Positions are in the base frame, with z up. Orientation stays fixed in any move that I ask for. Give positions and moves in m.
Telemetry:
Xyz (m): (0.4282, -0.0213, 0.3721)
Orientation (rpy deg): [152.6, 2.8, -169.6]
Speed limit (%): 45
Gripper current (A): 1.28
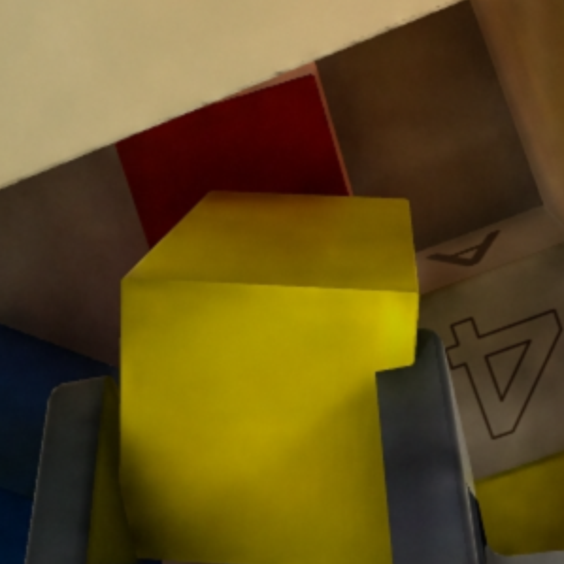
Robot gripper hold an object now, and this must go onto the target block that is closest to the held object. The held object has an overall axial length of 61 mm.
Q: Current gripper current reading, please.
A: 1.28 A

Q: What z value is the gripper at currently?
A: 0.3721

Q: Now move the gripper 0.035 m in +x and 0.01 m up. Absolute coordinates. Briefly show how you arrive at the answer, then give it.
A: Now at (0.4282, -0.0213, 0.3721)
Move by (0.0350, 0.0000, 0.0100)
x: 0.4282 + 0.0350 = 0.4632
y: -0.0213 + 0.0000 = -0.0213
z: 0.3721 + 0.0100 = 0.3821
Final answer: (0.4632, -0.0213, 0.3821)
